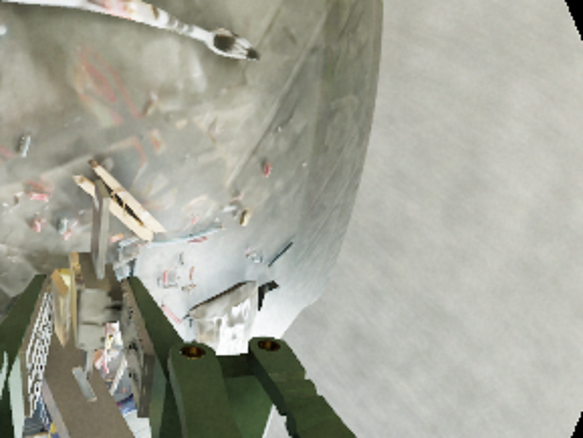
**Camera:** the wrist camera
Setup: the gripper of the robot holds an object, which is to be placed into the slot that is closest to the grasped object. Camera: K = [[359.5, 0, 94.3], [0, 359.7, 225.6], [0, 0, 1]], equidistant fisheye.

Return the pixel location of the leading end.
(86, 366)
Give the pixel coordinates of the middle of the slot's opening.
(83, 383)
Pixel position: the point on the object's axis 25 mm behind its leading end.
(88, 333)
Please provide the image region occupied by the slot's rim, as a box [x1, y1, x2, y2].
[73, 368, 95, 399]
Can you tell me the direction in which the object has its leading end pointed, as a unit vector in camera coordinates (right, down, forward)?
[-0.06, 0.89, 0.45]
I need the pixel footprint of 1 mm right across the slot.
1.7
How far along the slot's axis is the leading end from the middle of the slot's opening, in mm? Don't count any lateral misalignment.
22.8 mm
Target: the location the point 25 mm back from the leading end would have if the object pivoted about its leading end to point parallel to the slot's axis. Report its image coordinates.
(88, 337)
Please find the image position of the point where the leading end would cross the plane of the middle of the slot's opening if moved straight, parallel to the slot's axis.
(84, 388)
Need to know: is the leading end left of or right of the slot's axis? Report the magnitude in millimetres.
0.4 mm right
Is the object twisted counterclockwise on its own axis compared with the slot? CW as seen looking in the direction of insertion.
no
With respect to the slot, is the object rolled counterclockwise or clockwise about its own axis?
clockwise
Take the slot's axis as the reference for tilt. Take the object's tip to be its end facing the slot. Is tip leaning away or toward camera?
toward
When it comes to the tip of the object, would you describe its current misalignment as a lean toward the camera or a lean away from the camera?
Toward
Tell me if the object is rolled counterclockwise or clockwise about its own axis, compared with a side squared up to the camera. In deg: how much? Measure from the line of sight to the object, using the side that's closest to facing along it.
12° counterclockwise
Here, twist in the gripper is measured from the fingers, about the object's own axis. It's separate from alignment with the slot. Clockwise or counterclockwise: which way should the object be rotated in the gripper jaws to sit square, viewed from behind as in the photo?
Clockwise
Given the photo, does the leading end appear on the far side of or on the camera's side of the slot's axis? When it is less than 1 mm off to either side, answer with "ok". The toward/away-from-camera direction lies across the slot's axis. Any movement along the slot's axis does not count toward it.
camera's side
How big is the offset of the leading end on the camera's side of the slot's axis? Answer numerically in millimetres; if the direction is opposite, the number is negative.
3.5
